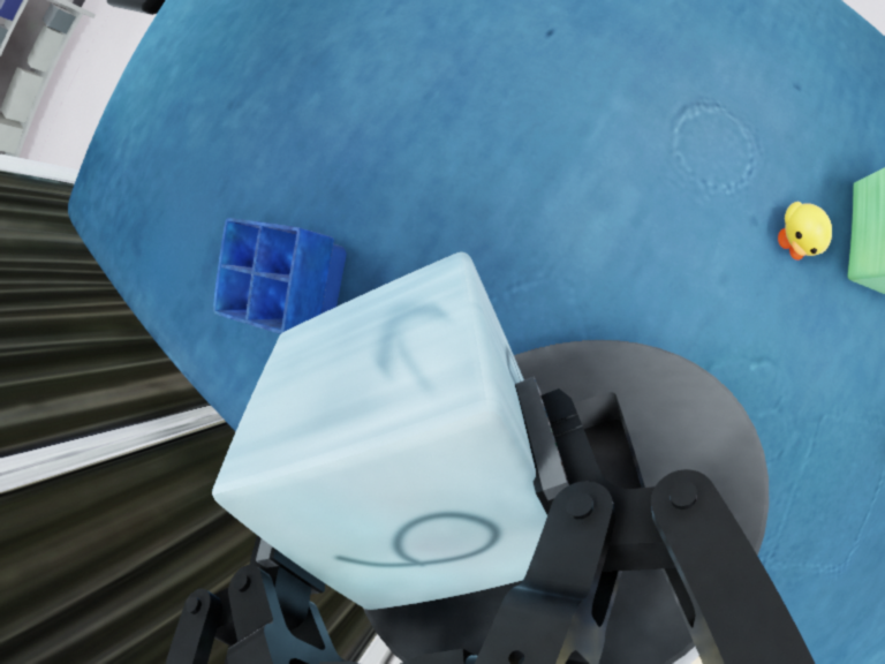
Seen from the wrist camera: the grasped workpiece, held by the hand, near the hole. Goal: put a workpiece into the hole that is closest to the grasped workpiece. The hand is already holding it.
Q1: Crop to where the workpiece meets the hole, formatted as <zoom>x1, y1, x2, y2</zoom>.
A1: <zoom>210, 114, 760, 664</zoom>
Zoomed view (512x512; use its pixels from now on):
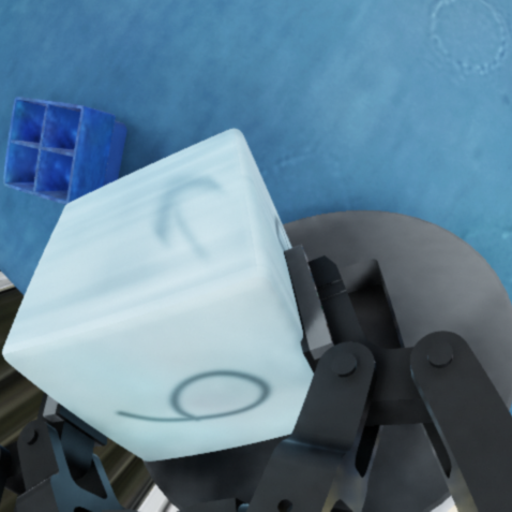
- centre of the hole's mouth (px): (309, 342)
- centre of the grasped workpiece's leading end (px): (231, 363)
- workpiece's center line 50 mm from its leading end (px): (168, 275)
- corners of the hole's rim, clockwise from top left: (231, 297), (376, 257), (418, 398), (221, 437)
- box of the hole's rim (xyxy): [221, 257, 418, 437]
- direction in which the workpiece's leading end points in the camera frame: [0.40, 0.77, 0.50]
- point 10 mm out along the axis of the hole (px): (303, 328)
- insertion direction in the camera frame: [0.40, 0.77, 0.49]
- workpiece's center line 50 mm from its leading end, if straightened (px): (168, 274)
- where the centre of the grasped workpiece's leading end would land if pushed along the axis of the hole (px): (246, 382)
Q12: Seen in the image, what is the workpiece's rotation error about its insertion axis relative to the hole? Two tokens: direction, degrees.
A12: anticlockwise 7
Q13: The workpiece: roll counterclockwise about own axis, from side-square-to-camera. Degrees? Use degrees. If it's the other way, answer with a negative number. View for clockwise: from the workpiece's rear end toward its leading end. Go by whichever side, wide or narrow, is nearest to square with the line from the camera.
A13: -25
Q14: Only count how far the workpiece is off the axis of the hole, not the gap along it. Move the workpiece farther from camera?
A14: Yes
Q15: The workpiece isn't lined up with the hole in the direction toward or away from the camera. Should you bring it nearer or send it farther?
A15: Farther
